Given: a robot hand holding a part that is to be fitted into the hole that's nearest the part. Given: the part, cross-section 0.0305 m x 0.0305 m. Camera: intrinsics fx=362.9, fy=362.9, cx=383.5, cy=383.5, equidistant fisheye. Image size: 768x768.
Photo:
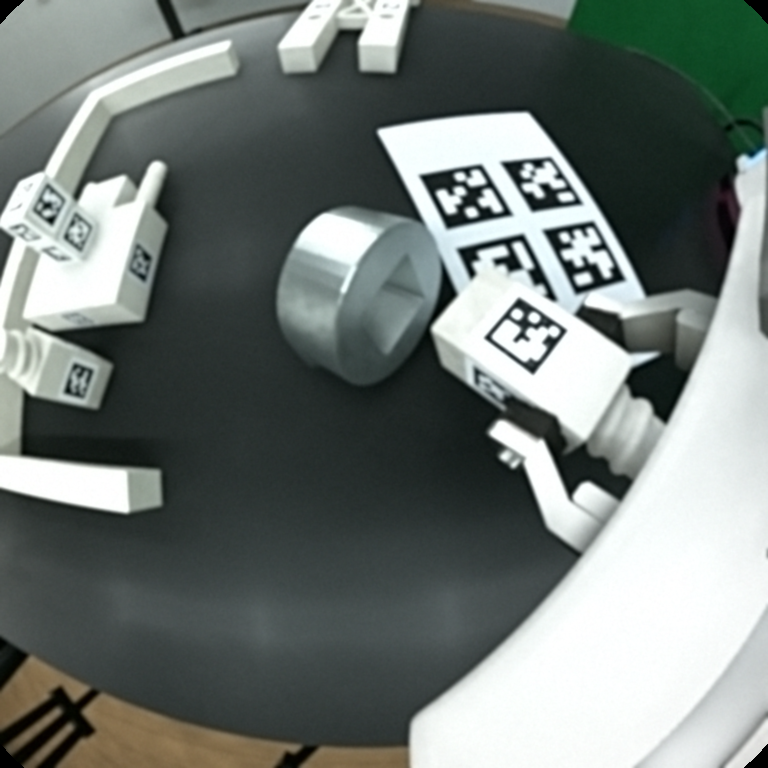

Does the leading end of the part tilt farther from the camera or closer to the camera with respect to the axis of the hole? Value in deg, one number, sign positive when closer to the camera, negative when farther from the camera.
0
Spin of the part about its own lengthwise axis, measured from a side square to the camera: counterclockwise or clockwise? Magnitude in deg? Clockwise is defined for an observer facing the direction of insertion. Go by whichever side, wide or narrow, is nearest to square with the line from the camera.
22° clockwise
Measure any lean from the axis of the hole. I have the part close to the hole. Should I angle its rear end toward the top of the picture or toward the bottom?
Top
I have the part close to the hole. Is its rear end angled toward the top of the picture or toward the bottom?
Bottom
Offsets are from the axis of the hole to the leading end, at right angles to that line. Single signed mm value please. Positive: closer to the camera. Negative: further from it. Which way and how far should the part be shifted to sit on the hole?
-5.6
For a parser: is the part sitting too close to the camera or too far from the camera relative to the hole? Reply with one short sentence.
It is too close to the camera.
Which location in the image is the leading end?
x=463, y=316
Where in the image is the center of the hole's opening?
x=395, y=306
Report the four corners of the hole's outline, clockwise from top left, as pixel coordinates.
x=407, y=250, x=425, y=298, x=385, y=357, x=357, y=318
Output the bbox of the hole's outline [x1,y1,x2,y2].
[357, 250, 425, 357]
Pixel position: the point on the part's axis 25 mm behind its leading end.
x=522, y=356
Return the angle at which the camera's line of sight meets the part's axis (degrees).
70
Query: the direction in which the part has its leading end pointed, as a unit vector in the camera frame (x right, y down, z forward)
[-0.71, -0.57, 0.41]
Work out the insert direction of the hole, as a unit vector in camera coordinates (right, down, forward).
[-0.78, -0.44, 0.44]
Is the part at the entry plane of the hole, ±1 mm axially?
no
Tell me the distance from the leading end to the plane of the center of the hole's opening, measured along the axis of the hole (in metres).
0.0298
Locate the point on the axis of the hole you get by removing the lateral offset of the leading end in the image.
x=460, y=335
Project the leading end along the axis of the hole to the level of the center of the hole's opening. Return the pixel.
x=395, y=289
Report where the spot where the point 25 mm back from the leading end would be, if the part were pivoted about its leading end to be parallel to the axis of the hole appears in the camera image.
x=527, y=345
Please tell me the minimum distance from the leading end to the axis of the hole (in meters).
0.0085
